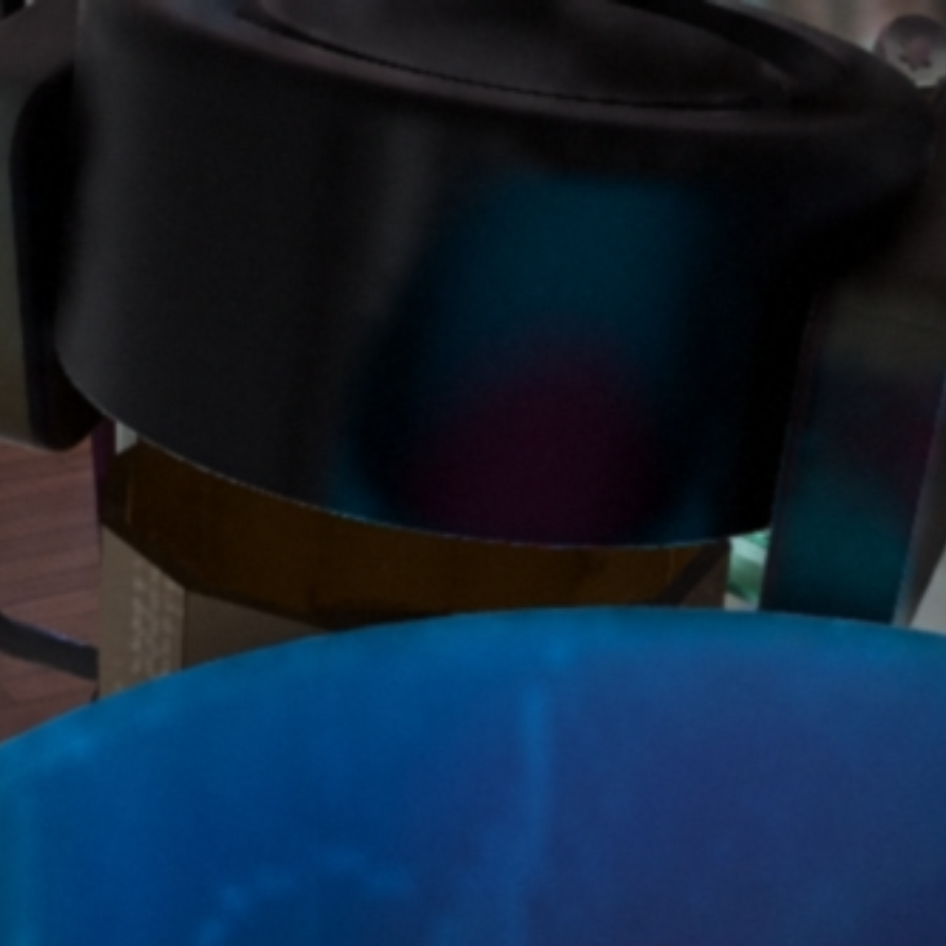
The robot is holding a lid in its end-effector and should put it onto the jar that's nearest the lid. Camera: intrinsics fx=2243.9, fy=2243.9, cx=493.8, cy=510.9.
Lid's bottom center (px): x=461, y=375
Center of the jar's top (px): x=419, y=498
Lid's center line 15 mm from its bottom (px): x=505, y=106
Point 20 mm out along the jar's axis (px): x=443, y=174
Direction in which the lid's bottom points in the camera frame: [-0.16, 0.91, 0.40]
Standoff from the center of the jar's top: 11 mm
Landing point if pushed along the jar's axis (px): x=446, y=563
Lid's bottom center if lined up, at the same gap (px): x=432, y=320
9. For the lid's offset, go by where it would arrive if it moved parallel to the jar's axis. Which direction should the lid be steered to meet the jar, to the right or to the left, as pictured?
It should be steered to the left.
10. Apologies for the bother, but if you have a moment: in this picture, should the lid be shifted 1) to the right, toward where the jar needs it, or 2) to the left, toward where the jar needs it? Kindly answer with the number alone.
2
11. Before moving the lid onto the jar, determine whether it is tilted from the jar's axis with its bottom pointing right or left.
Left
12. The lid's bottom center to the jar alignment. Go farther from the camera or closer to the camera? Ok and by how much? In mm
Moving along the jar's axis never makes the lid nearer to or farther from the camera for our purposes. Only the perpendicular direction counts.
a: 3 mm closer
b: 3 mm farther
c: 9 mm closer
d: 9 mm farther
d
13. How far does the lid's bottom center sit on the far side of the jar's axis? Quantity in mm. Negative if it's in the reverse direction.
-9
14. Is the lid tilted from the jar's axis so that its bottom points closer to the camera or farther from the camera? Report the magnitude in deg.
Closer, 0.1°
